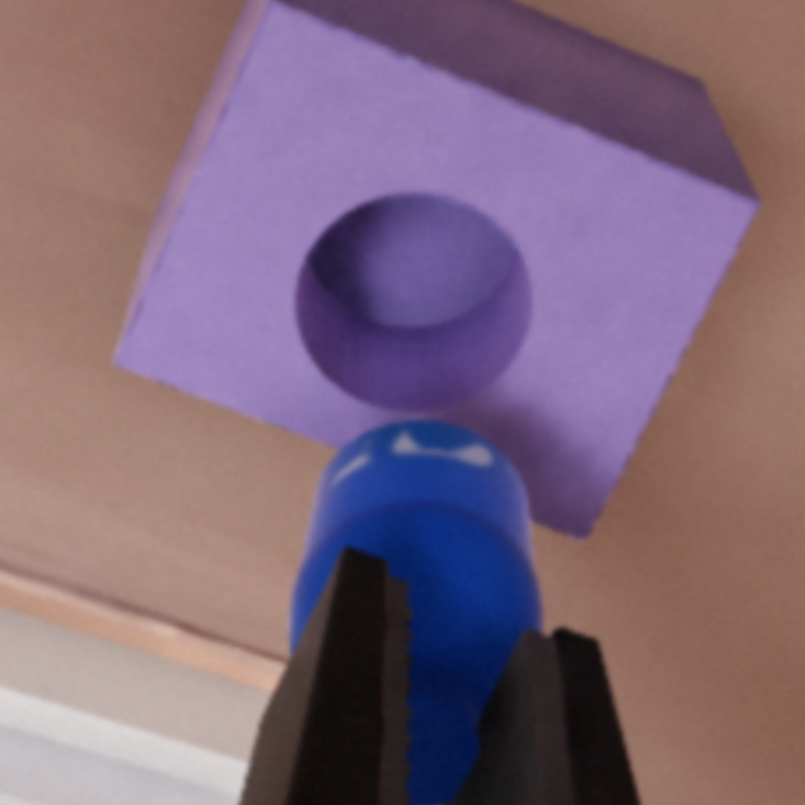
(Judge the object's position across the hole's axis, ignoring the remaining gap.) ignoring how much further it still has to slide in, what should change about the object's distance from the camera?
make it closer
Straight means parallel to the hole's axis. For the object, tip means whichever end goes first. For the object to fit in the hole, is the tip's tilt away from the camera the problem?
No
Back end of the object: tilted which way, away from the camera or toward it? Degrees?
Away from the camera, 5°
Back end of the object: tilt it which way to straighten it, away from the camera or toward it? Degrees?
Toward the camera, 5°
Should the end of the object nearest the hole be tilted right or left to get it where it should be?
left
